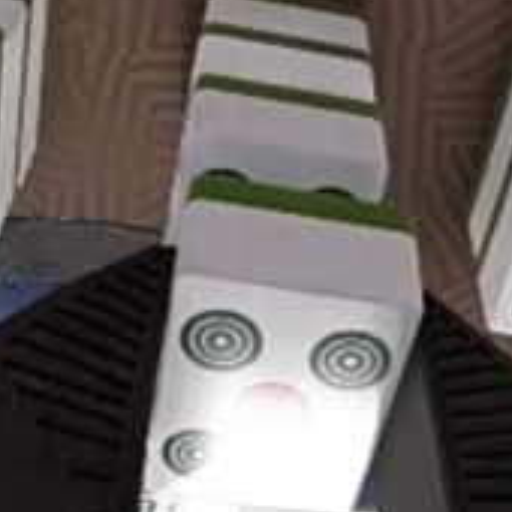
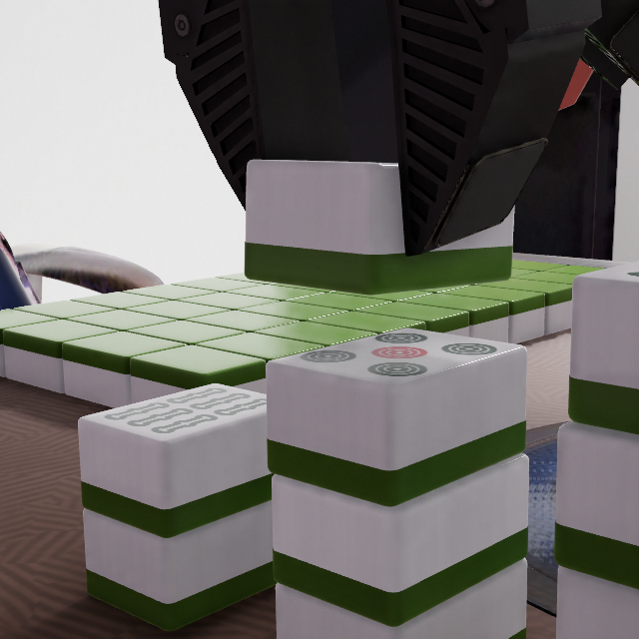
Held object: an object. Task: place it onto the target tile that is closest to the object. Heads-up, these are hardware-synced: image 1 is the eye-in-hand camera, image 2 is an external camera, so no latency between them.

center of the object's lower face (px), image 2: (380, 280)
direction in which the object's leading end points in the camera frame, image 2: [-0.03, 0.99, 0.14]
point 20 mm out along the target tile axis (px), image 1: (259, 332)
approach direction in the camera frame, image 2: [0.02, 0.98, 0.18]
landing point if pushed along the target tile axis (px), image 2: (381, 353)
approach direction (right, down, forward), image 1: [0.04, -0.60, 0.80]
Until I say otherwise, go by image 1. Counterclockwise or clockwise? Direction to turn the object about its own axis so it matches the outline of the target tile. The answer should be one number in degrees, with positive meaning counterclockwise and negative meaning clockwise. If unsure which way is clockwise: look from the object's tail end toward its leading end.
0
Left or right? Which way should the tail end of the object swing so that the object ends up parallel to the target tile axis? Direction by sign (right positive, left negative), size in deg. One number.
+1
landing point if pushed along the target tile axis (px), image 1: (279, 252)
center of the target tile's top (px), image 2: (399, 352)
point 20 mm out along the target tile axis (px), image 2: (399, 261)
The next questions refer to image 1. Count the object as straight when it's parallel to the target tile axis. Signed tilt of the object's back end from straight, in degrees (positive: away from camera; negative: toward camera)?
+3°
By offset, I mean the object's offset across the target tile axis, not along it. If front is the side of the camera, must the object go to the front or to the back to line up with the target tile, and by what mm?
To the back, 2.9 mm.
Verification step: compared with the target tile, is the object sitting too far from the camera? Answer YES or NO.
NO
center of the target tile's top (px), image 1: (263, 265)
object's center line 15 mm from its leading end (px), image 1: (274, 366)
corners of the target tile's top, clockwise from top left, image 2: (260, 360), (406, 325), (532, 344), (390, 386)
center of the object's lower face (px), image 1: (277, 305)
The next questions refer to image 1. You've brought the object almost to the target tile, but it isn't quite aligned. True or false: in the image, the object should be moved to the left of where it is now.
True
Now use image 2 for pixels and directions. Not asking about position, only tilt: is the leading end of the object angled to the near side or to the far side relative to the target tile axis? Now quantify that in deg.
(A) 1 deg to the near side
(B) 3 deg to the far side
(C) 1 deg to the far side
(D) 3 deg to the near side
D
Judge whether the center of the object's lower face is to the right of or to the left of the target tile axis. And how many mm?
3.9 mm left
